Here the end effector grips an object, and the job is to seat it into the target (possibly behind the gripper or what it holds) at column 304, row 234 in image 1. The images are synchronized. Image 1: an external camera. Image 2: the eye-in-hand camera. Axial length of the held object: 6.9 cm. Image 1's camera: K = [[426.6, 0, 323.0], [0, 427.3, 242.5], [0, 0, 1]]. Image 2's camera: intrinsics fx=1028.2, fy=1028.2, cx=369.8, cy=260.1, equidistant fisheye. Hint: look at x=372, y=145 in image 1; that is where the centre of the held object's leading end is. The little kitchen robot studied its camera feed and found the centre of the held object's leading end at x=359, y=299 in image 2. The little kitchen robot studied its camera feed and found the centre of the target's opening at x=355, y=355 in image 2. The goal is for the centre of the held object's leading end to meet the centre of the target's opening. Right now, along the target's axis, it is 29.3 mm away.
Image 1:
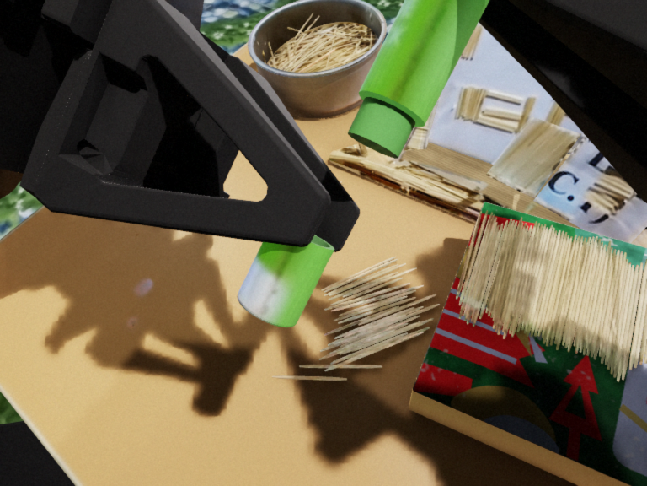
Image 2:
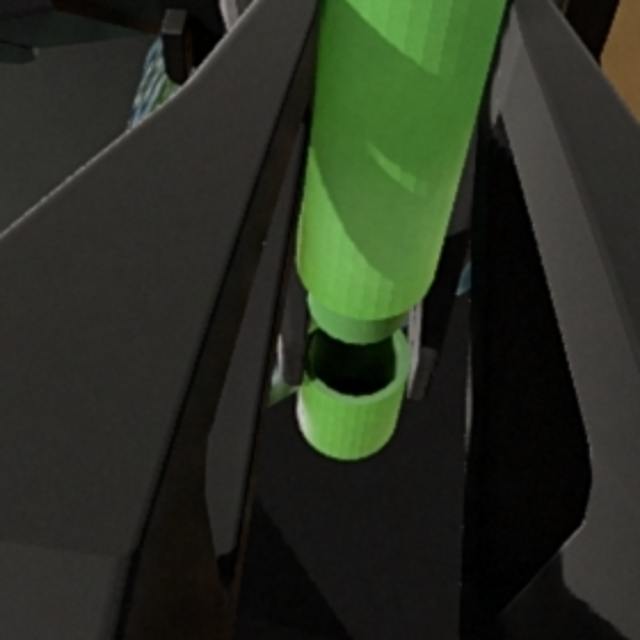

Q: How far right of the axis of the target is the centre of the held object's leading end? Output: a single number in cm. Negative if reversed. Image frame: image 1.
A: 0.59
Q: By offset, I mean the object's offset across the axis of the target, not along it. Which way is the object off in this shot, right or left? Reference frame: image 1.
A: It's off to the right.
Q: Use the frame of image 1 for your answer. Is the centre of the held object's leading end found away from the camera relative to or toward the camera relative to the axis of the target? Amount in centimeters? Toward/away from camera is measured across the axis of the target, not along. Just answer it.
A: toward, 0.41 cm
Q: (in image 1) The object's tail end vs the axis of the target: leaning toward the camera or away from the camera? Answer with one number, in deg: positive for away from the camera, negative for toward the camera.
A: 1
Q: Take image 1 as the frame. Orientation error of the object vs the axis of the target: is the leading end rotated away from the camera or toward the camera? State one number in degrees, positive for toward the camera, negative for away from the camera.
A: 1
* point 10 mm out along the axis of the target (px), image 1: x=320, y=201
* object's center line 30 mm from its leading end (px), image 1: x=427, y=37
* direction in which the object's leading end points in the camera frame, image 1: [-0.45, 0.89, 0.12]
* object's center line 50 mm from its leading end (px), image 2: x=400, y=50
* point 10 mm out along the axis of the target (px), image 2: x=360, y=325
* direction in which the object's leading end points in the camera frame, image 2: [-0.10, 0.56, 0.82]
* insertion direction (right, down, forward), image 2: [-0.08, 0.56, 0.83]
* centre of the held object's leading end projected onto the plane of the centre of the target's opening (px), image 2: x=346, y=390
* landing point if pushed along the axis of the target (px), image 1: x=322, y=245
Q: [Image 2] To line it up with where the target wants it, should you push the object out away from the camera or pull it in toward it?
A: Push out
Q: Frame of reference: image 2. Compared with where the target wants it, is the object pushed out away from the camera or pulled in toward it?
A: Pulled in
